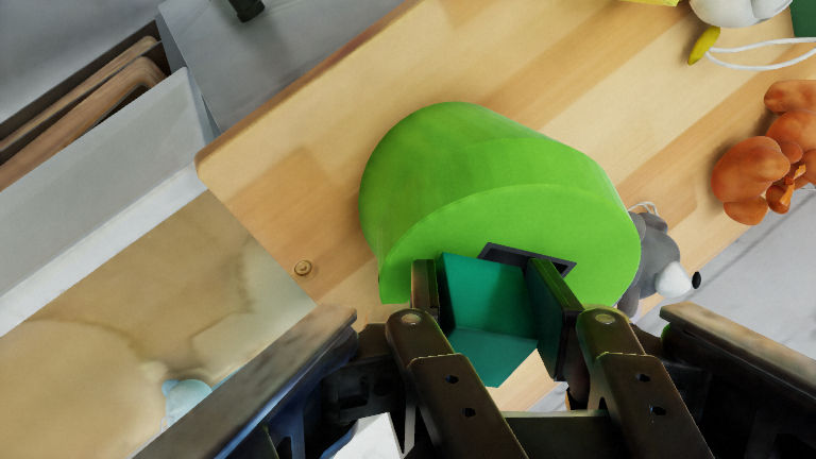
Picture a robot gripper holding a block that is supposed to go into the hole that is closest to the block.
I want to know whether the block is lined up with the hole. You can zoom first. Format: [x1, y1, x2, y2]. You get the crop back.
[370, 90, 720, 440]
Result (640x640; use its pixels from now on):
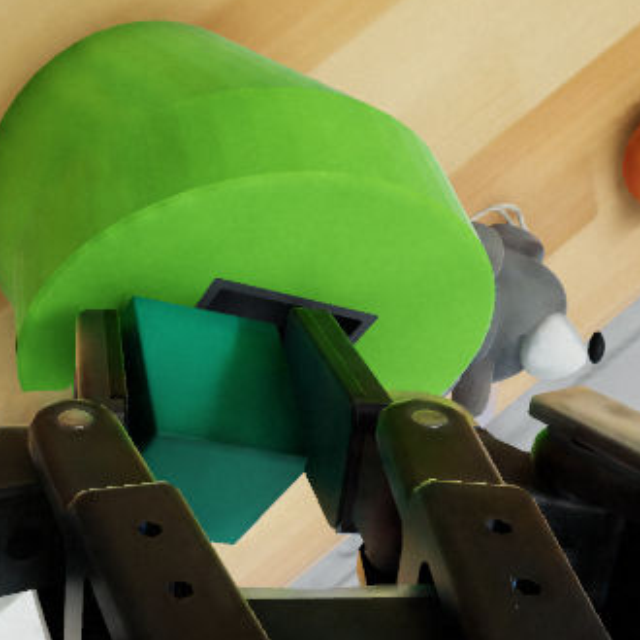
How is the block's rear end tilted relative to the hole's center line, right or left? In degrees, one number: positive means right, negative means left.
1.2
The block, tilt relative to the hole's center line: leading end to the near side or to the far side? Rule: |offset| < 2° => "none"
none
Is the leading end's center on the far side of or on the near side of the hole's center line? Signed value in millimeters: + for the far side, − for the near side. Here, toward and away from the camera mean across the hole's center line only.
-6.2
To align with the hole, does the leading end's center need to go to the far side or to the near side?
far side
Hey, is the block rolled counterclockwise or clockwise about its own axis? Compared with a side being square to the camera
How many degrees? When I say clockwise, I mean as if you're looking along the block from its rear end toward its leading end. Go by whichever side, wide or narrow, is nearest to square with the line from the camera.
clockwise, 32.5°
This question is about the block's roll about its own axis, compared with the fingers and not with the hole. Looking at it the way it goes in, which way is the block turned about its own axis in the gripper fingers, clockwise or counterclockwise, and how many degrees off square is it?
18.2° clockwise
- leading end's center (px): [171, 358]
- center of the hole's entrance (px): [253, 355]
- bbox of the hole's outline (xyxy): [148, 287, 363, 413]
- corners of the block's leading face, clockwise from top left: [132, 293], [276, 322], [205, 414], [72, 392]
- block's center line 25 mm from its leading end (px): [195, 473]
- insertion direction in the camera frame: [-0.06, -0.71, 0.70]
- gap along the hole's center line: 1.6 mm
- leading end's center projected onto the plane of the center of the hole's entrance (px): [170, 351]
